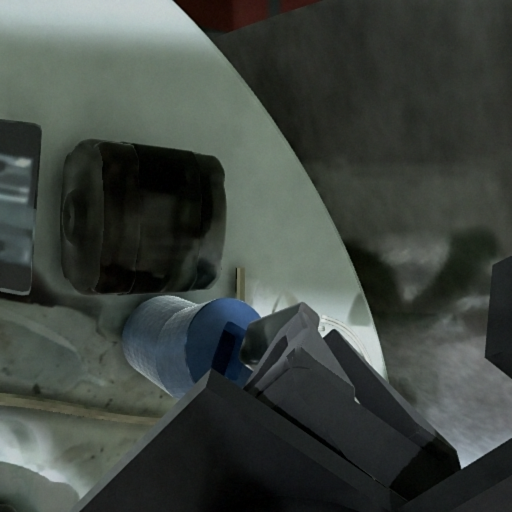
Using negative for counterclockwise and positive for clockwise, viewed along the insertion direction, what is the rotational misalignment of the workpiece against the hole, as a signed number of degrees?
+6°
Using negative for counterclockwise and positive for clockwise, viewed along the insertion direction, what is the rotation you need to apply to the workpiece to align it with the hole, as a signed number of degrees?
-6°
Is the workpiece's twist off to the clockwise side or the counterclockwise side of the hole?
clockwise
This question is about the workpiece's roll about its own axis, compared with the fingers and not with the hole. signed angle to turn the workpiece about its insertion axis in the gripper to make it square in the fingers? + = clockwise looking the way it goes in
+5°
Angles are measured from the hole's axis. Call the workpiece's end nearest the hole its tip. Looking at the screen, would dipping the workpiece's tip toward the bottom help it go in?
No
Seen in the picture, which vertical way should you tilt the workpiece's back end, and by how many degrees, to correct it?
Down, 7°
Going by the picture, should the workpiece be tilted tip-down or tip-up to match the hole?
tip-up
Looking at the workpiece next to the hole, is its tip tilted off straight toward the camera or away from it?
Its tip is tilted off toward the camera.
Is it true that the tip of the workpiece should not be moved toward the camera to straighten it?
Yes
